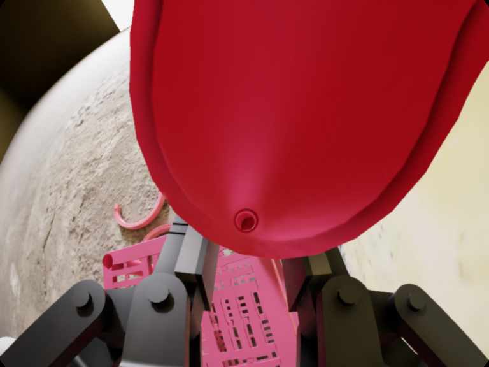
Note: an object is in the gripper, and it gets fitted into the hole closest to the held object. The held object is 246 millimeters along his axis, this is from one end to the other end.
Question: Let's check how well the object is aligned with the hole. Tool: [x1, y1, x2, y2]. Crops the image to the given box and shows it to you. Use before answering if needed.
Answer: [190, 170, 290, 270]
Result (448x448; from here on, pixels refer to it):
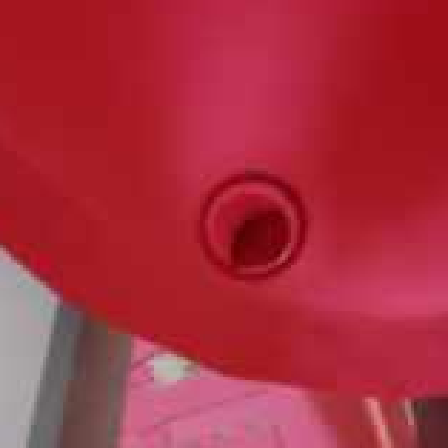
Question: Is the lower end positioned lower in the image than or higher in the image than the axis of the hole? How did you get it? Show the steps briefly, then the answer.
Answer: Lower end at (250, 232), hole at (252, 224)
Gap along the axis ≈ 6.8 mm
Pushed straight in, it lands at (257, 240)
Its miss has a component of 16.4 px toward the bottom of the picture
Scale that way ≈ 4.14 px/mm
Offset = 16.4 / 4.14 = 4.0 mm
Answer: Lower
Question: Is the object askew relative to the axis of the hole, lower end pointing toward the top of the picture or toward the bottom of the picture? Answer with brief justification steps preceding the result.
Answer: Lower end at (250, 232)
50 mm back along its center line: (255, 218)
If it were straight, that would be at (186, 150)
The difference has a component of 67.4 px toward the bottom of the picture
At about 5.46 px/mm, that's 67.4 / 5.46 = 12.3 mm
Its top leans asin(12.3 / 50) = 14° that way, so its lower end points toward the top of the picture
Answer: Up
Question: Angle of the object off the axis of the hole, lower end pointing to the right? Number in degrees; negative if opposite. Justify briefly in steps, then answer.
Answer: Lower end at (250, 232)
50 mm back along its center line: (255, 218)
If it were straight, that would be at (186, 150)
The difference has a component of 65.4 px to the right
At about 5.66 px/mm, that's 65.4 / 5.66 = 11.6 mm
Its top leans asin(11.6 / 50) = 13° that way, so its lower end points to the left
Answer: -13
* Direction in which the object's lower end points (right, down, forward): [-0.01, 0.23, 0.97]
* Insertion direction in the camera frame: [0.23, 0.45, 0.86]
